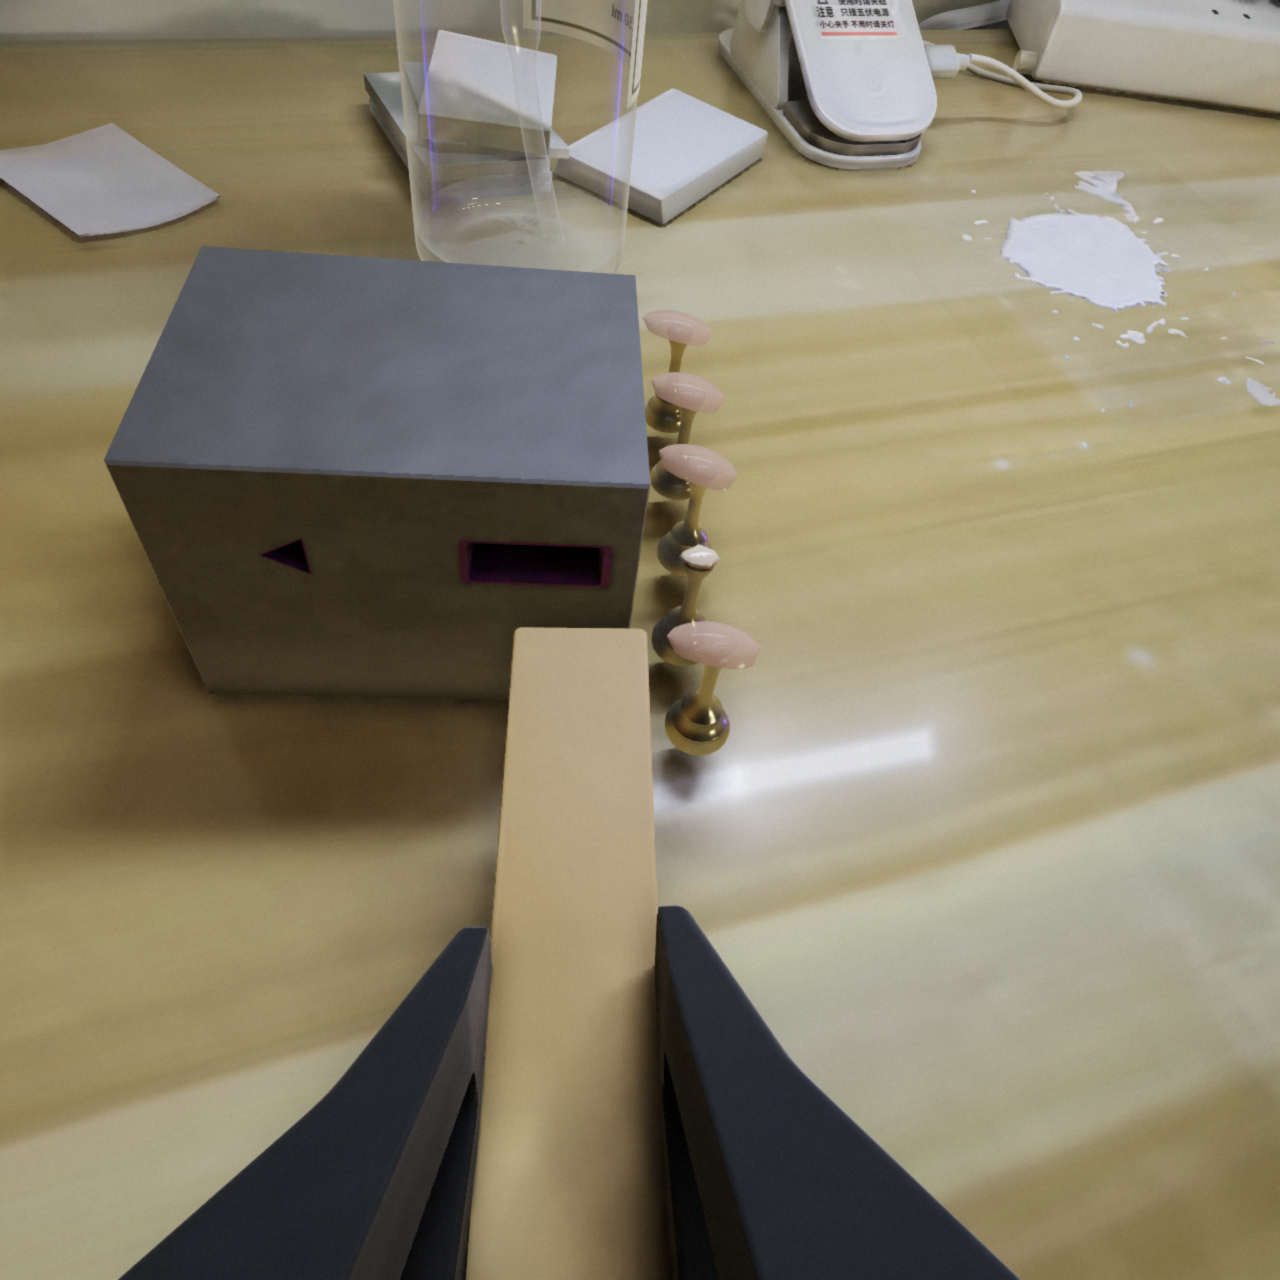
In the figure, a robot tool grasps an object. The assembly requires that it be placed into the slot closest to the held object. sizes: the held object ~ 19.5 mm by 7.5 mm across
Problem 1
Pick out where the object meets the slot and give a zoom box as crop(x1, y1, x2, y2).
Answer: crop(220, 490, 940, 1210)
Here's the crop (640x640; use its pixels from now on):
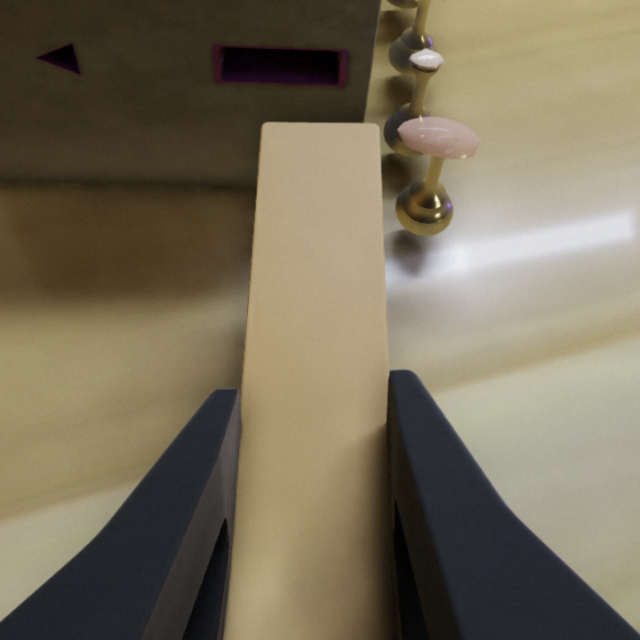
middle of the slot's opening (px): [280, 66]
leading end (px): [320, 135]
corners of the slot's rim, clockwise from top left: [219, 46], [341, 51], [338, 84], [221, 80]
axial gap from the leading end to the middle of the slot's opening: 11.8 mm
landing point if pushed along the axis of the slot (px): [320, 82]
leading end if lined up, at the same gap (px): [278, 119]
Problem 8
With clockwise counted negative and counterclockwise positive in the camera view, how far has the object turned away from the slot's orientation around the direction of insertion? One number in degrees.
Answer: +3.0°
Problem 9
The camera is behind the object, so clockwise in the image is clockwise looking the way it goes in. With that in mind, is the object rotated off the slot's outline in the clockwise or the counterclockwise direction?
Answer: It's rotated off in the counterclockwise direction.
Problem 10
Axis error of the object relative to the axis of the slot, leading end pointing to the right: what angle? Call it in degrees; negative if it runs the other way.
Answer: 1.1
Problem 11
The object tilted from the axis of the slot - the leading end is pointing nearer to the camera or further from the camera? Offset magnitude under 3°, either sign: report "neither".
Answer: neither
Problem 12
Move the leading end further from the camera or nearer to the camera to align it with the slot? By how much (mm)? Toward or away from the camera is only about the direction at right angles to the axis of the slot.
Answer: 4.0 mm nearer
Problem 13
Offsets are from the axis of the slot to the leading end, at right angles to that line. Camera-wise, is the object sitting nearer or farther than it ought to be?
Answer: farther
